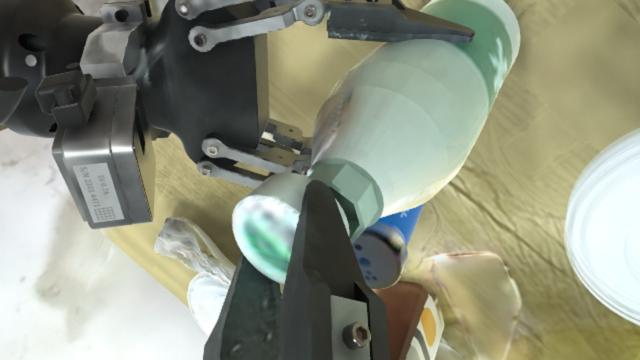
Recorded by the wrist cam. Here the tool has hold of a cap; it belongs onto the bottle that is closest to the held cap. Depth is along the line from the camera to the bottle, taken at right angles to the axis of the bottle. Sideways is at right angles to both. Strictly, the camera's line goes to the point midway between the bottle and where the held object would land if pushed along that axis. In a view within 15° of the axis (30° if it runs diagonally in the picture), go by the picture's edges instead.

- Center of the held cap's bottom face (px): (303, 216)
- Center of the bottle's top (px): (327, 214)
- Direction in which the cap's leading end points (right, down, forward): [0.48, -0.48, 0.73]
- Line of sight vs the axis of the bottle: 46°
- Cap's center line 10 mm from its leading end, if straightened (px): (286, 237)
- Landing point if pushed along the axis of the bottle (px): (317, 198)
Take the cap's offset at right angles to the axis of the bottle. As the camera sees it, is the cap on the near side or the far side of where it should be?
the near side
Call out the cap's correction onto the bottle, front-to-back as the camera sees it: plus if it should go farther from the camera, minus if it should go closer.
+2.9 mm
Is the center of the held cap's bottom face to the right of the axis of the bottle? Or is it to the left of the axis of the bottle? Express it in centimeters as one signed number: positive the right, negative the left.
-0.54
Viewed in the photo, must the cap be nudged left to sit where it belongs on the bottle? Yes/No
No
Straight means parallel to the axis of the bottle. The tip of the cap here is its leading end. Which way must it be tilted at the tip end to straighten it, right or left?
left
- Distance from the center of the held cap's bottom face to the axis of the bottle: 0.61 cm
